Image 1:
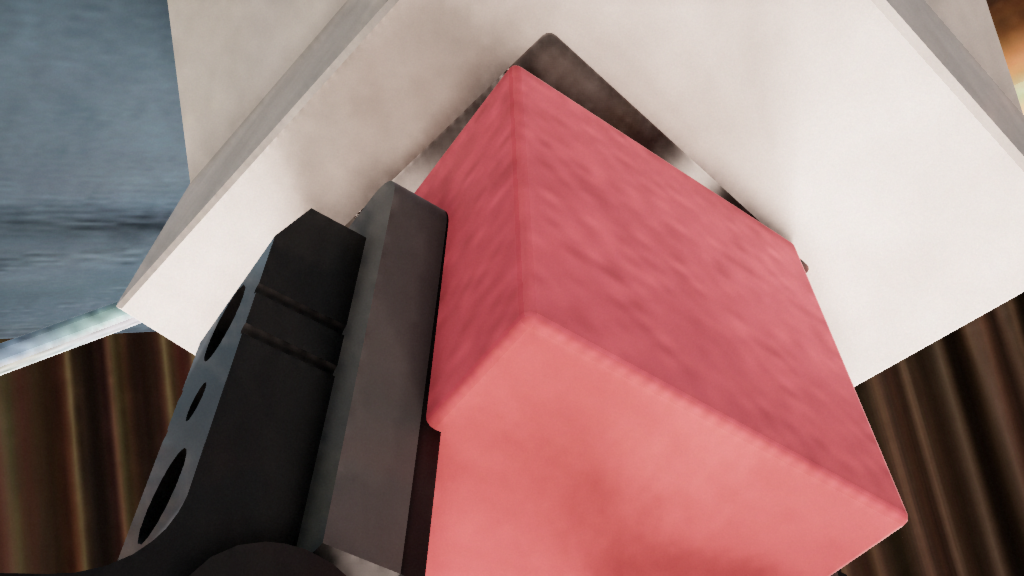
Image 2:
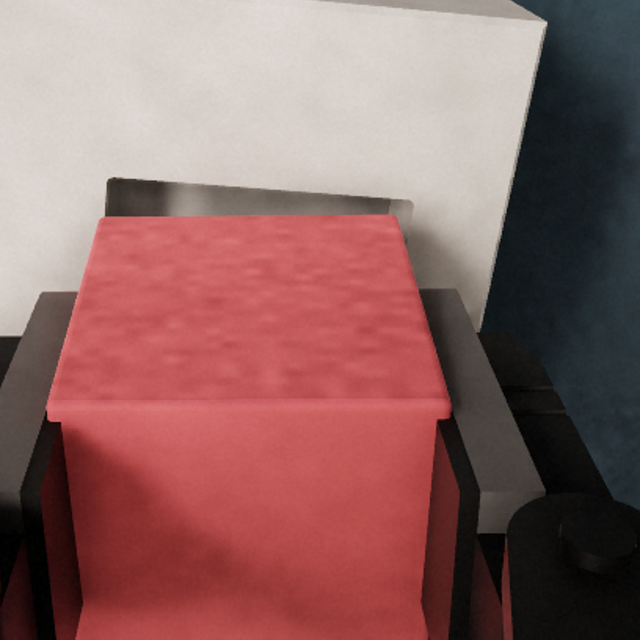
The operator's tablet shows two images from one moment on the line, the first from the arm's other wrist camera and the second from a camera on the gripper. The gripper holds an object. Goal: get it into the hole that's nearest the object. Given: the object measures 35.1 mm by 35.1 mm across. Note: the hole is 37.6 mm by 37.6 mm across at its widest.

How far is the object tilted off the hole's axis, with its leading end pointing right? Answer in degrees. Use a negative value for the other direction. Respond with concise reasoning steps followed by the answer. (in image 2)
Leading end at [248, 337]
30 mm back along its center line: [249, 514]
If it were straight, that would be at [271, 492]
The difference has a component of 25.2 px left
At about 10.24 px/mm, that's 25.2 / 10.24 = 2.5 mm
Its tail end leans asin(2.5 / 30) = 5° that way, so its leading end points right
Answer: 5
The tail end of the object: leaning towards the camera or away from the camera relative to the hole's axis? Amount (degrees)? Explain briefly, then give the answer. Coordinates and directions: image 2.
If it were straight, the object would be seen about 30° from end-on
It's seen about 35° from end-on
Its tail end leans 35 - 30 = 5° away from the camera, so its leading end points towards the camera
Answer: away, 5°
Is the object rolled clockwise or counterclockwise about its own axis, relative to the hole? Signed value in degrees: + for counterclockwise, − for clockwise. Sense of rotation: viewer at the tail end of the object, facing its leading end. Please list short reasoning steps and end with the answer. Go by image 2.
Across its leading end, its midline runs from [108, 338] to [389, 337]
Matched to the hole, that would run from [108, 324] to [387, 351]
So it's rolled about 7° counterclockwise
Answer: 7
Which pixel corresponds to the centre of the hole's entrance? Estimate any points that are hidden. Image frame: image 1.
[554, 264]
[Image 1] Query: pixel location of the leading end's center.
[553, 278]
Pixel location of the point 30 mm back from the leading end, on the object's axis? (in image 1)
[574, 509]
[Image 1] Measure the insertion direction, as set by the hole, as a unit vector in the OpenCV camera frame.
[0.09, -0.64, 0.76]
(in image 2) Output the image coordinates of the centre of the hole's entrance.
[246, 325]
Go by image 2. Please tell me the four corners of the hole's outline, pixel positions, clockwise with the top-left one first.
[106, 176], [414, 200], [368, 456], [90, 441]
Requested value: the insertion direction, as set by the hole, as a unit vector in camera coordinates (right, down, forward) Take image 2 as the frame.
[-0.05, -0.36, 0.93]
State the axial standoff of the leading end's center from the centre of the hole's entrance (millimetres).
2.7 mm
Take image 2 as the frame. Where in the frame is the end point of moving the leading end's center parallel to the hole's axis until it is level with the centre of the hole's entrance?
[247, 327]
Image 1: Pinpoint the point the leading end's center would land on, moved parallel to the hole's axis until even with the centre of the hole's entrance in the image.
[554, 262]
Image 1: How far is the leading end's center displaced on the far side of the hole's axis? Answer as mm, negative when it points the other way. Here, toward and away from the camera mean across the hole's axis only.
-0.3
